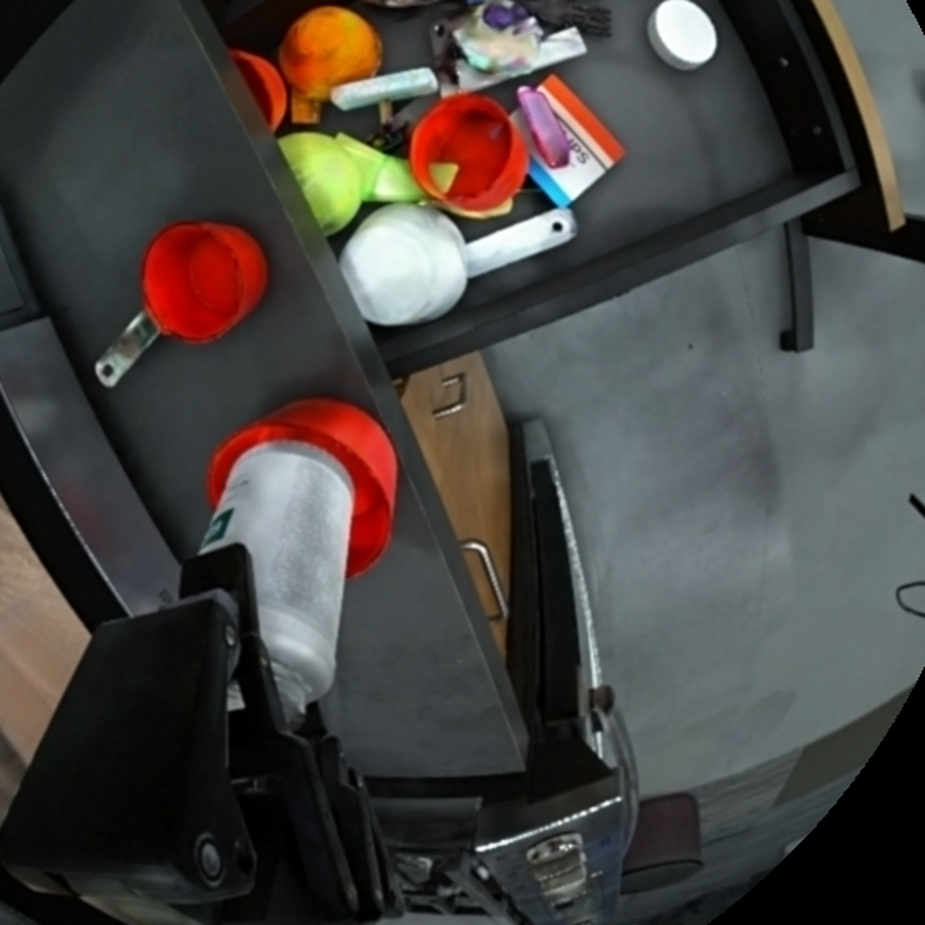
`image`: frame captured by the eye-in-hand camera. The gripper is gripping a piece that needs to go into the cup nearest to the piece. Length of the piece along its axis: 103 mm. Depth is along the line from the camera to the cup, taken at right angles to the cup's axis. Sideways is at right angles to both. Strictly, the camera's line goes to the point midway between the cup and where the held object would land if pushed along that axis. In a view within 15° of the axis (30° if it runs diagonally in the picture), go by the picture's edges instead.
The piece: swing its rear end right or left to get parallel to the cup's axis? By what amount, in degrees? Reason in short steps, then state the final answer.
Leading end at [292, 486]
50 mm back along its center line: [269, 576]
If it were straight, that would be at [238, 557]
The difference has a component of 35.8 px right
At about 2.87 px/mm, that's 35.8 / 2.87 = 12.5 mm
Its rear end leans asin(12.5 / 50) = 14° that way, so its leading end points left
So: left, 14°

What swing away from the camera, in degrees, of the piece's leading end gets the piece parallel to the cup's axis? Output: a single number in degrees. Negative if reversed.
1

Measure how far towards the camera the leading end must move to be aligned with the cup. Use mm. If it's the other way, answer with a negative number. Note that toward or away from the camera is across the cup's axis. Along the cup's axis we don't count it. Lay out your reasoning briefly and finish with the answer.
Leading end at [292, 486], cup at [293, 510]
Gap along the axis ≈ 12.5 mm
Pushed straight in, it lands at [303, 471]
Its miss has a component of 37.7 px towards the camera
Scale that way ≈ 1.68 px/mm
Offset = 37.7 / 1.68 = 22.4 mm
So: -22.4

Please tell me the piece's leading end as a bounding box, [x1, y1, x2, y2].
[234, 438, 352, 527]
